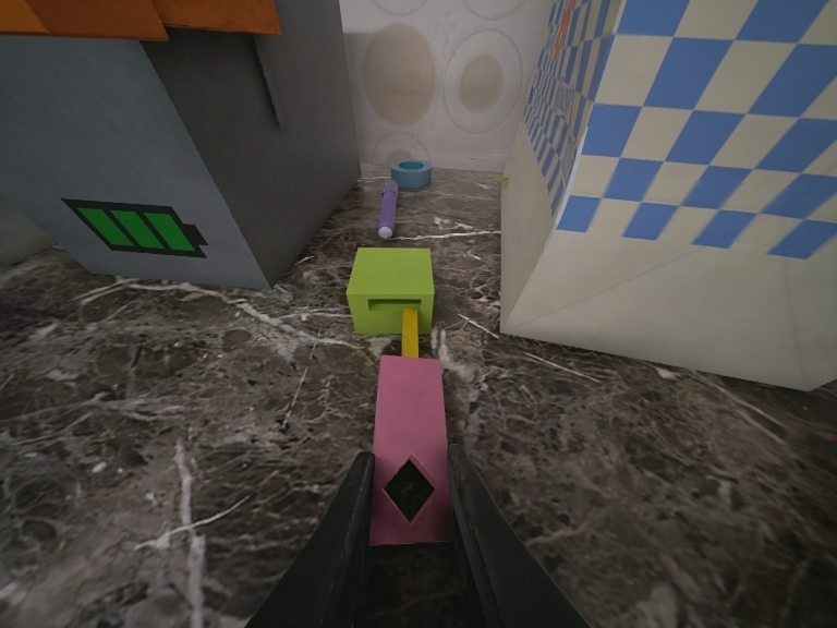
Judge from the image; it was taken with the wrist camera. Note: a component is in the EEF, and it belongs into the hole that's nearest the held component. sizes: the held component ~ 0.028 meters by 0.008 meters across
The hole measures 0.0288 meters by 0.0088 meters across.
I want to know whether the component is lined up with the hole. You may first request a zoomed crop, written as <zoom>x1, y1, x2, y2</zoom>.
<zoom>220, 210, 530, 520</zoom>
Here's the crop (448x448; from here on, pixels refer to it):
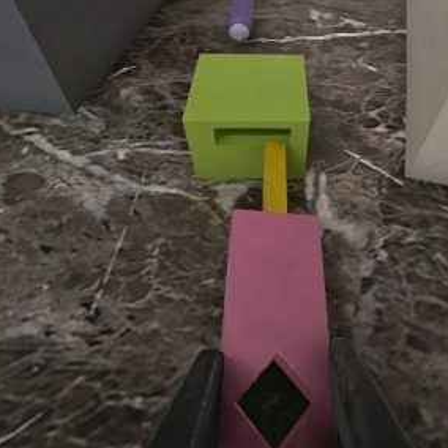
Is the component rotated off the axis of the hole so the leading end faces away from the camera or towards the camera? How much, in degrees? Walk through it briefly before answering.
If it were straight, the component would be seen about 45° from end-on
It's seen about 52° from end-on
Its back end leans 52 - 45 = 7° away from the camera, so its leading end points towards the camera
=> Towards, 7 deg
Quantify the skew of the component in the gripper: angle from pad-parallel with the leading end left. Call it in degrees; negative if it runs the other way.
-1
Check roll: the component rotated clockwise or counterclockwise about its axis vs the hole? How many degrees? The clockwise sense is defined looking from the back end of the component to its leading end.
Clockwise, 11 deg
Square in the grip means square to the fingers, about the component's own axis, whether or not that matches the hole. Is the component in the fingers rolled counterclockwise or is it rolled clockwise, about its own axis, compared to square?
Clockwise
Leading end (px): (274, 143)
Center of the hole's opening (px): (253, 136)
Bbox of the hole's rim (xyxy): [213, 128, 291, 145]
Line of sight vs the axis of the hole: 45 deg
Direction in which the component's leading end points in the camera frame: [-0.02, -0.80, 0.61]
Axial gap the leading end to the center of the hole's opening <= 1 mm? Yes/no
Yes
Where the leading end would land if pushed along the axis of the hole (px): (274, 141)
